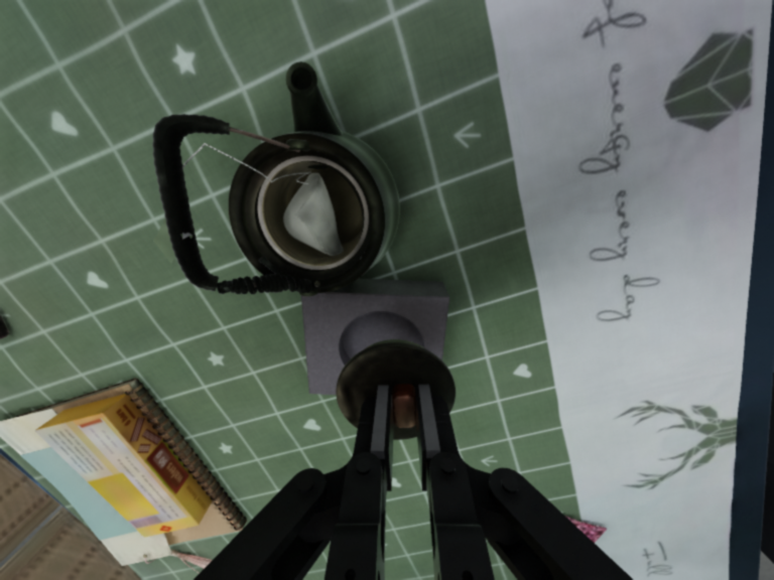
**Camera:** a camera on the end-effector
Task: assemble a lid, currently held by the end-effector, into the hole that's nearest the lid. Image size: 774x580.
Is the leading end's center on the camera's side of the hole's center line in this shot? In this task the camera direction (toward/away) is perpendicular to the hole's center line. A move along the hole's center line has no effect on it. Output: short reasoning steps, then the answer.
Leading end at [395, 378], hole at [381, 349]
Gap along the axis ≈ 46.3 mm
Pushed straight in, it lands at [395, 334]
Its miss has a component of 16.1 px towards the camera
Scale that way ≈ 1.25 px/mm
Offset = 16.1 / 1.25 = 12.9 mm
Answer: yes

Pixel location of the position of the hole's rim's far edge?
[380, 384]

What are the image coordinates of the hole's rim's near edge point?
[383, 311]

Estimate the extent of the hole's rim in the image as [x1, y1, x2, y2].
[338, 311, 424, 384]

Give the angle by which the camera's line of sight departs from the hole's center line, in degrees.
33

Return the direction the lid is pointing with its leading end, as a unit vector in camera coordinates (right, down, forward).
[0.02, -0.38, 0.92]

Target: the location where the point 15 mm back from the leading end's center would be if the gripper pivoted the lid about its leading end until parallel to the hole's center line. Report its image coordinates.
[395, 397]
